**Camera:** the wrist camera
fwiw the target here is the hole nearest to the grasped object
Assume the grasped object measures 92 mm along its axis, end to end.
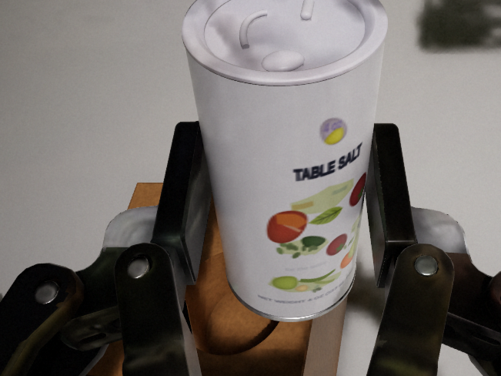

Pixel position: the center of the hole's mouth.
(231, 299)
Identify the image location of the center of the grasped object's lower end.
(290, 266)
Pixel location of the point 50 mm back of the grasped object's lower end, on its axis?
(287, 157)
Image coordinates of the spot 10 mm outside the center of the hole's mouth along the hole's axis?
(221, 288)
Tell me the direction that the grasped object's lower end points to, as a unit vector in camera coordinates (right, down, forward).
[0.01, 0.64, 0.77]
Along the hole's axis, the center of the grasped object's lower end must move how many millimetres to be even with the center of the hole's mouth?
23.3 mm
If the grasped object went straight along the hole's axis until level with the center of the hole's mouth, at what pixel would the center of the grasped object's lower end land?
(308, 295)
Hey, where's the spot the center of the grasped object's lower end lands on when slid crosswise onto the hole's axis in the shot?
(206, 272)
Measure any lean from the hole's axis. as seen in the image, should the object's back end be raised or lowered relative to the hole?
it should be lowered.
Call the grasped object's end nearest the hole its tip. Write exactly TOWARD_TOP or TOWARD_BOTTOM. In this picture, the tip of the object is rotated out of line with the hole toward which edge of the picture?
TOWARD_BOTTOM
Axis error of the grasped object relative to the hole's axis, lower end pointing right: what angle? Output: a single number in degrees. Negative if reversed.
-14
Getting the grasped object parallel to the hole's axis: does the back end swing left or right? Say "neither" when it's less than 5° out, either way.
left
